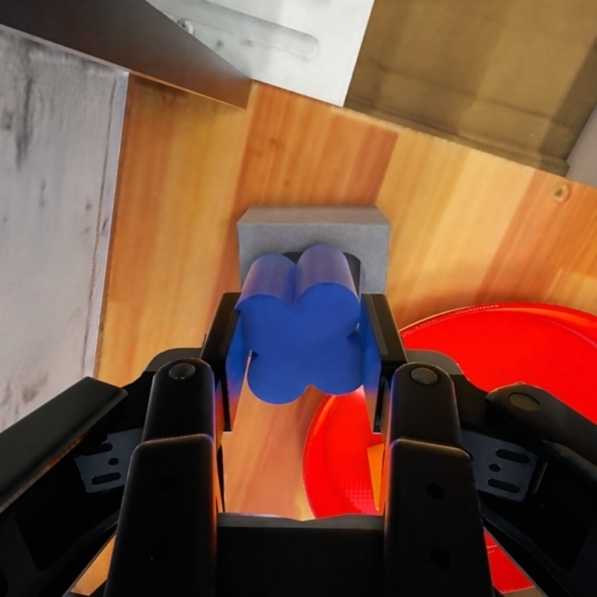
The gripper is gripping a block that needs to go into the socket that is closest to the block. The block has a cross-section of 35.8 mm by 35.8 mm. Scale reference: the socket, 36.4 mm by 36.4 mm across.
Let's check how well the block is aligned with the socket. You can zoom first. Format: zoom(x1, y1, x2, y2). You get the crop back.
zoom(150, 210, 400, 460)
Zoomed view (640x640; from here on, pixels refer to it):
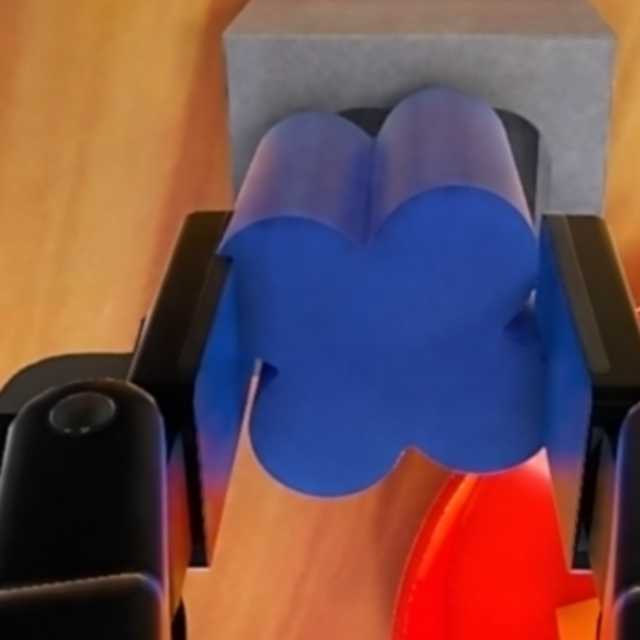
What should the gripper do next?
Twist the block 11° clockwise, as seen from its rear end. Shift the block 4.7 mm right and 2.9 mm away from the camera. Then guide it straight in.
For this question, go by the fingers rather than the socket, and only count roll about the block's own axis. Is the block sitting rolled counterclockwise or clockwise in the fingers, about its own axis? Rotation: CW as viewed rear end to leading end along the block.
Counterclockwise
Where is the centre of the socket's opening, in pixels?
(424, 227)
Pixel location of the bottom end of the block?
(391, 219)
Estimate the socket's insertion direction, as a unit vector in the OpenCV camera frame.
[0.03, -0.37, 0.93]
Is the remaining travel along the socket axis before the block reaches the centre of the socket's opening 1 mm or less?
No
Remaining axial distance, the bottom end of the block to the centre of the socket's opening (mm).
4.6 mm
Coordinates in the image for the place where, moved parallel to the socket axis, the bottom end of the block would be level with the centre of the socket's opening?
(392, 207)
